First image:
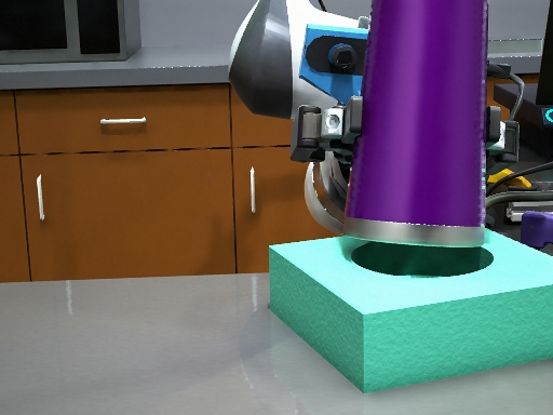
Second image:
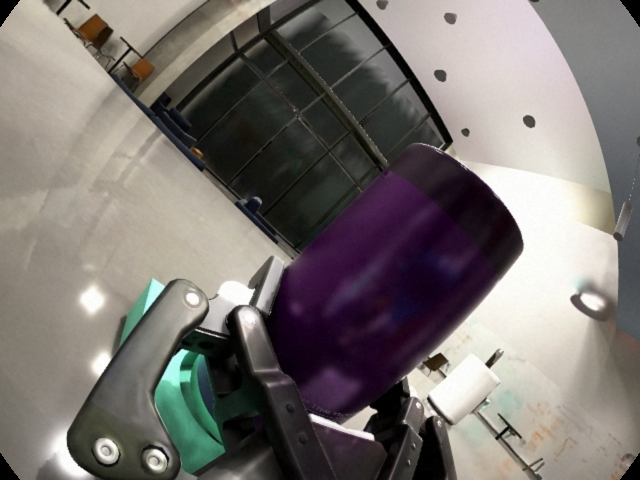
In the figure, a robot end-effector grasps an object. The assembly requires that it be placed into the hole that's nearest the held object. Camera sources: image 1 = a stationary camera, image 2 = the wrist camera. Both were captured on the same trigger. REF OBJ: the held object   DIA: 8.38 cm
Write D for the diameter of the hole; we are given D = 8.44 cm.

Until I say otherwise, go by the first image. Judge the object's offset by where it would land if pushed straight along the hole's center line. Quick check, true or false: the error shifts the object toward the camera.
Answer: False
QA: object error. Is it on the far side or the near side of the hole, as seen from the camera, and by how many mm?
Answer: Far side, 2 mm
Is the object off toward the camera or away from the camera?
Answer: away from the camera
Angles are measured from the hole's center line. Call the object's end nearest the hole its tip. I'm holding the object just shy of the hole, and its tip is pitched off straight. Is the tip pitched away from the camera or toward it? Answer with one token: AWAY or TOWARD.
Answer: TOWARD
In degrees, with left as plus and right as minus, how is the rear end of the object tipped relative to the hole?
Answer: -3°
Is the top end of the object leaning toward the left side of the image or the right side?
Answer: Right side
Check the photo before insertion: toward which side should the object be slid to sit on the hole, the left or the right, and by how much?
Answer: The right, 5 mm
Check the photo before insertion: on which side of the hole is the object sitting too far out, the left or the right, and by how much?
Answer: The left, 5 mm
